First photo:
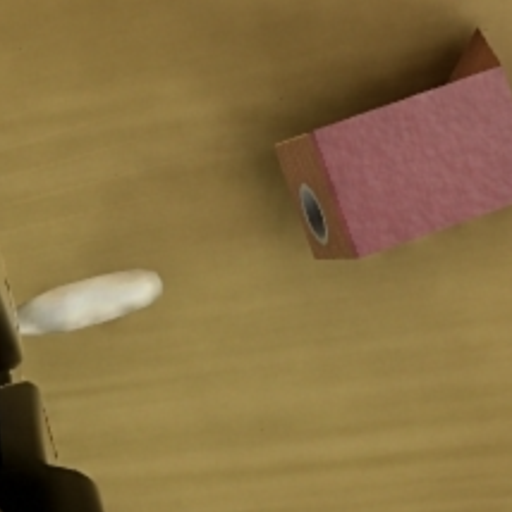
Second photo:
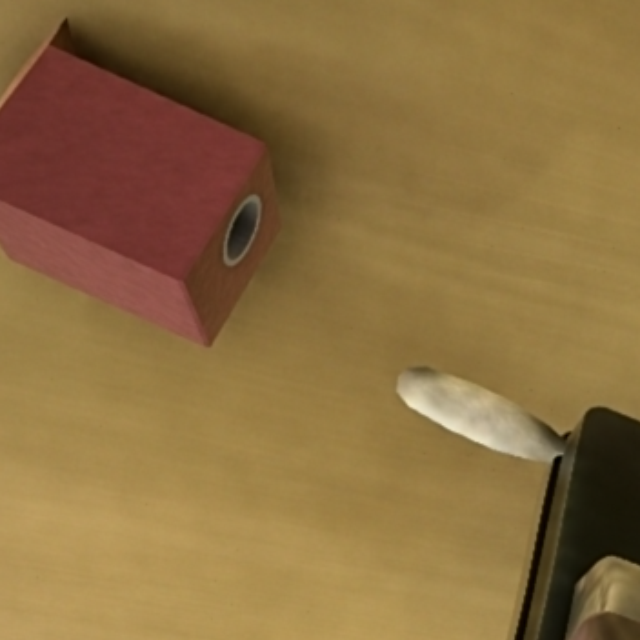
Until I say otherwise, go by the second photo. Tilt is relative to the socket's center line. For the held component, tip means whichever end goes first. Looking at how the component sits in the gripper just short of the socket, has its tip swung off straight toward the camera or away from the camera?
Its tip has swung 4° toward the camera.
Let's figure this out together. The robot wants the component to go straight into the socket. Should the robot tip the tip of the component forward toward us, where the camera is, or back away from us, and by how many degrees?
Back away from us, 4 degrees.
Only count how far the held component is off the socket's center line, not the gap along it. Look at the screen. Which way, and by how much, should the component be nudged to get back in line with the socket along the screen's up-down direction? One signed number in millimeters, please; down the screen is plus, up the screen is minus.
-8 mm
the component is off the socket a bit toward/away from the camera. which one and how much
toward, 5 mm
